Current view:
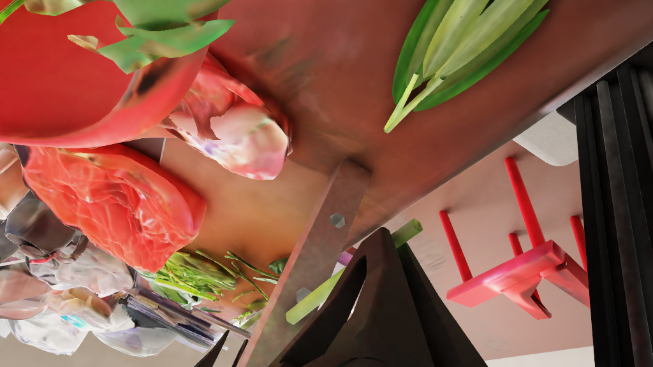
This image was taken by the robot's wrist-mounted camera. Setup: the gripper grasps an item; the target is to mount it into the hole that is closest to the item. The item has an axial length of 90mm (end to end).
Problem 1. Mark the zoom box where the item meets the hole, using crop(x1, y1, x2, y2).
crop(210, 237, 340, 367)
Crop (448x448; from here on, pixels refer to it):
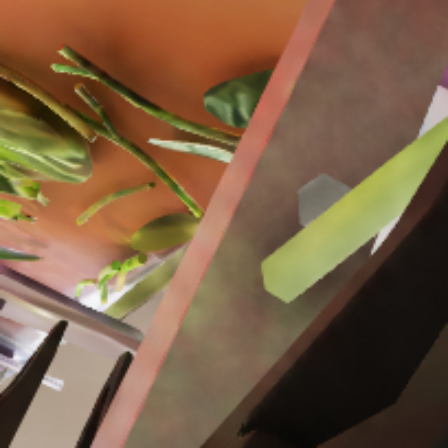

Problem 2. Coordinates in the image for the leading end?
[282, 276]

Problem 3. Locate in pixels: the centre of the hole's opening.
[327, 206]

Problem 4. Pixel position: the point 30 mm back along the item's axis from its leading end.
[399, 190]

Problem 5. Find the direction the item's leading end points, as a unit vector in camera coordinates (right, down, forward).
[-0.58, 0.58, 0.57]

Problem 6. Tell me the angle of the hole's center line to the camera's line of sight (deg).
24°

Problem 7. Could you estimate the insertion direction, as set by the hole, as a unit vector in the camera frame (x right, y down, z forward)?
[-0.38, 0.47, 0.80]

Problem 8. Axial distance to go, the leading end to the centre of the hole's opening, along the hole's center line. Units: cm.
0.96 cm

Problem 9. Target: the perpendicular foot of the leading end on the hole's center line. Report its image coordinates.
[347, 191]

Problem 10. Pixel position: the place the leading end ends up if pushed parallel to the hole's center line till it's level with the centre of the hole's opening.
[263, 289]

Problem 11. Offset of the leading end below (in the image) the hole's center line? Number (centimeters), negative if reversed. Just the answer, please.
1.37

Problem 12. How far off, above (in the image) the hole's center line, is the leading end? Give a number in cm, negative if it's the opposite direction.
-1.37

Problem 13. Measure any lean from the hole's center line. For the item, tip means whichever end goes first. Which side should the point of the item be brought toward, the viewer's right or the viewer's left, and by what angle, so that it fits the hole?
The viewer's right, 14°

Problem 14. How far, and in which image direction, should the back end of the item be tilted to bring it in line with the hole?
14° to the left

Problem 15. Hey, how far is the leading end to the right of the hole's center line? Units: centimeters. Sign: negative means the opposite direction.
-0.99

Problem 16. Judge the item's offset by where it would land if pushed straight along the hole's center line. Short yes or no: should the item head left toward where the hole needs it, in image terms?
No

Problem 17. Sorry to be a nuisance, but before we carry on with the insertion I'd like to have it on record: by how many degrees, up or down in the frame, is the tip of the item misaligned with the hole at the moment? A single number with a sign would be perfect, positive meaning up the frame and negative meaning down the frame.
-12°

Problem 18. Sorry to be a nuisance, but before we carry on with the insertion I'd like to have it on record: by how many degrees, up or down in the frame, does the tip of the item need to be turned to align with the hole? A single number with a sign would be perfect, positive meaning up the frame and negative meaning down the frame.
+12°
